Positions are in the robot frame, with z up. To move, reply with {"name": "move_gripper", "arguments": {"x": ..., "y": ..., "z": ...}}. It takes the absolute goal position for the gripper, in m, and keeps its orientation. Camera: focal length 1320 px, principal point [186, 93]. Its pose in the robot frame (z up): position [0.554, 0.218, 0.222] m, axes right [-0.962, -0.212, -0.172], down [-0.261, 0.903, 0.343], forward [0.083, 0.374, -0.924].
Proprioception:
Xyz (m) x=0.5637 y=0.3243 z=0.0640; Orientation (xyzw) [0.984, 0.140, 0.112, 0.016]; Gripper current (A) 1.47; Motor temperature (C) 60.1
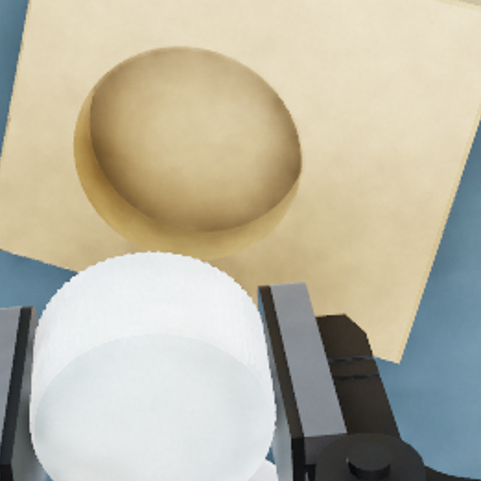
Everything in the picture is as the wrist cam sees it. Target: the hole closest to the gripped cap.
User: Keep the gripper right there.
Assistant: {"name": "move_gripper", "arguments": {"x": 0.5637, "y": 0.3243, "z": 0.0640}}
